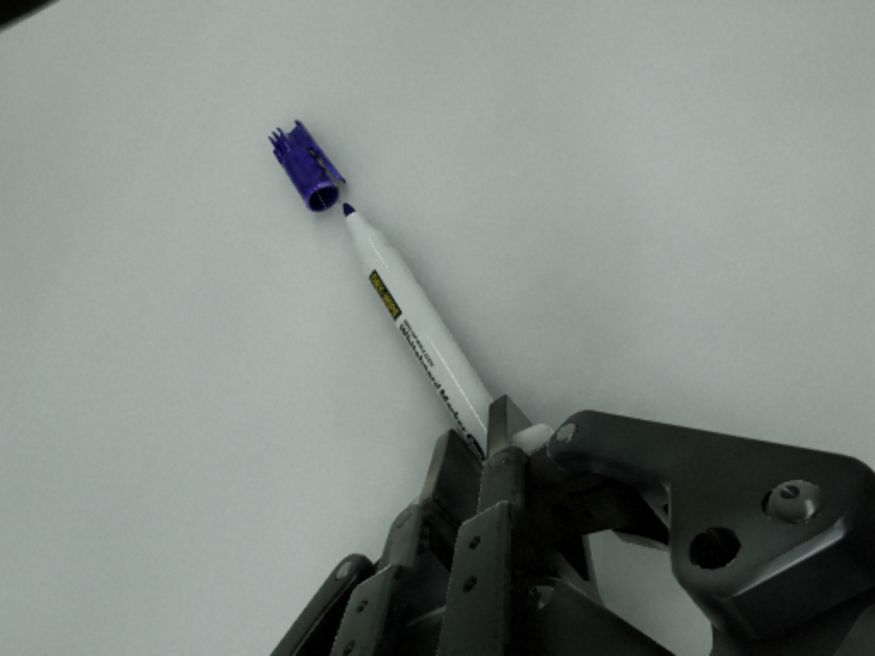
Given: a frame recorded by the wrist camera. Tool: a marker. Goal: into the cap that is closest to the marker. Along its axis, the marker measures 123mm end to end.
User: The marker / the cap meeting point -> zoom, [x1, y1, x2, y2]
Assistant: [240, 140, 420, 320]
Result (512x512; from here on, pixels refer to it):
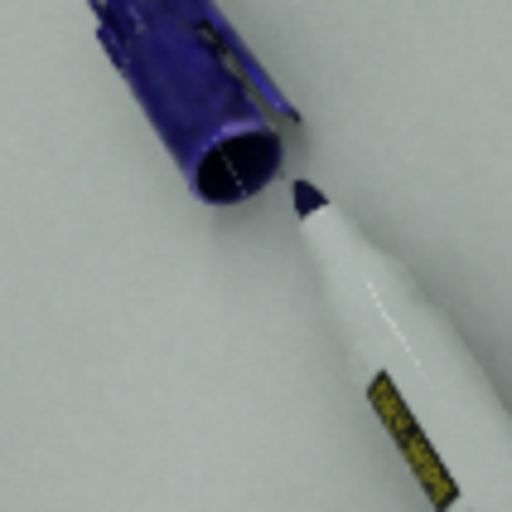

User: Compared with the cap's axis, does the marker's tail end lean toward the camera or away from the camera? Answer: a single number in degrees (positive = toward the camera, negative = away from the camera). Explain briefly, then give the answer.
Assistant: Leading end at [297, 182]
50 mm back along its center line: [475, 469]
If it were straight, that would be at [478, 457]
The difference has a component of 9.4 px away from the camera
At about 3.05 px/mm, that's 9.4 / 3.05 = 3.1 mm
Its tail end leans asin(3.1 / 50) = 4° that way, so its leading end points toward the camera
Answer: -4

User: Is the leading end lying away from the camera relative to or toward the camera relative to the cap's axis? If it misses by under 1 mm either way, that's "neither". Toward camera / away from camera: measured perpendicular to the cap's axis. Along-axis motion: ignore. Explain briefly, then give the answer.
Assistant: Leading end at [297, 182], cap at [237, 167]
Gap along the axis ≈ 12.5 mm
Pushed straight in, it lands at [256, 120]
Its miss has a component of 29.5 px toward the camera
Scale that way ≈ 4.63 px/mm
Offset = 29.5 / 4.63 = 6.4 mm
Answer: Toward
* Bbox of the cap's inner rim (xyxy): [195, 132, 277, 201]
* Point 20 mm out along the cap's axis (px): [300, 266]
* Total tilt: 4°
